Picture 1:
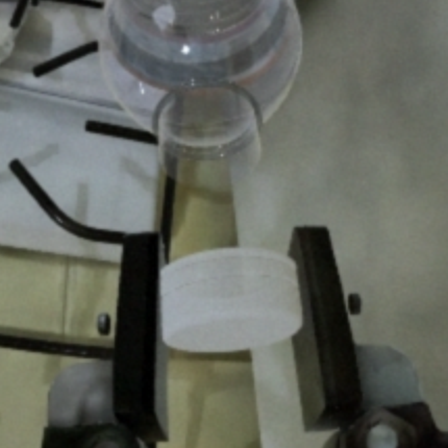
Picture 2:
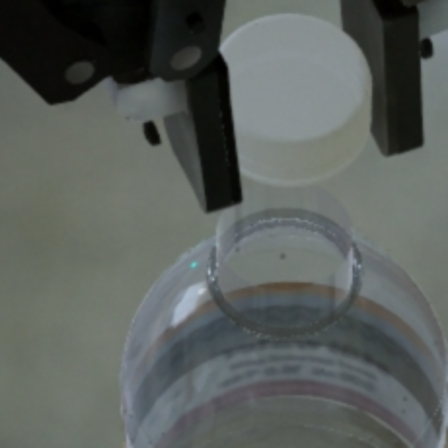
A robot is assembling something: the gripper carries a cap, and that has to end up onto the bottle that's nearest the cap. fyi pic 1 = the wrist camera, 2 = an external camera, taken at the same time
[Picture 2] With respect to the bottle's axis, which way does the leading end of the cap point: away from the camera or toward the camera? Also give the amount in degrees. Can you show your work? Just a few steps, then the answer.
Leading end at (288, 117)
10 mm back along its center line: (290, 85)
If it were straight, that would be at (287, 81)
The difference has a component of 3.7 px toward the camera
At about 4.58 px/mm, that's 3.7 / 4.58 = 0.8 mm
Its rear end leans asin(0.8 / 10) = 5° that way, so its leading end points away from the camera
So: 5 deg away
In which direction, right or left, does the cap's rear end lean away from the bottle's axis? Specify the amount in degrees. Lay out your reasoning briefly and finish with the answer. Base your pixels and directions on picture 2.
Leading end at (288, 117)
10 mm back along its center line: (290, 85)
If it were straight, that would be at (287, 81)
The difference has a component of 2.4 px right
At about 5.88 px/mm, that's 2.4 / 5.88 = 0.4 mm
Its rear end leans asin(0.4 / 10) = 2° that way, so its leading end points left
So: 2 deg right
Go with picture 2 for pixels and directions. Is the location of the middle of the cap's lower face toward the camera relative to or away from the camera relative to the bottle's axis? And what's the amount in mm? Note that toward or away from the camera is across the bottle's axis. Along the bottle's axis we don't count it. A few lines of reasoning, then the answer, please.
Picture 2: leading end at (288, 117), bottle at (284, 267)
Picture 1: leading end at (226, 277), bottle at (207, 125)
Let g be the gap along the axis, d the offset away from picture 2's camera, and s the offset to the right in picture 2
s ≈ 0.7 mm
In picture 2 it looks 25.8 mm out along the axis: 0.59 g + 0.81 d = 25.8
In picture 1 it looks 30.5 mm out along the axis: 0.7 g - 0.65 d + 0.28 s = 30.5
Solving: g = 43.5 mm, d = 0.2 mm
So: 0.2 mm away
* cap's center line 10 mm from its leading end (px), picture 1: (231, 325)
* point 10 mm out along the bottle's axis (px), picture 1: (210, 154)
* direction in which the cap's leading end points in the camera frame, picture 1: [-0.10, -0.89, 0.45]
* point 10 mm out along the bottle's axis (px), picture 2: (284, 234)
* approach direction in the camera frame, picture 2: [0.01, 0.60, 0.80]
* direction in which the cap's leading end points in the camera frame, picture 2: [-0.03, 0.54, 0.84]
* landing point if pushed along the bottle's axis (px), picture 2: (289, 266)
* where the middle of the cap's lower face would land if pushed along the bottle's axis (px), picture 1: (211, 124)
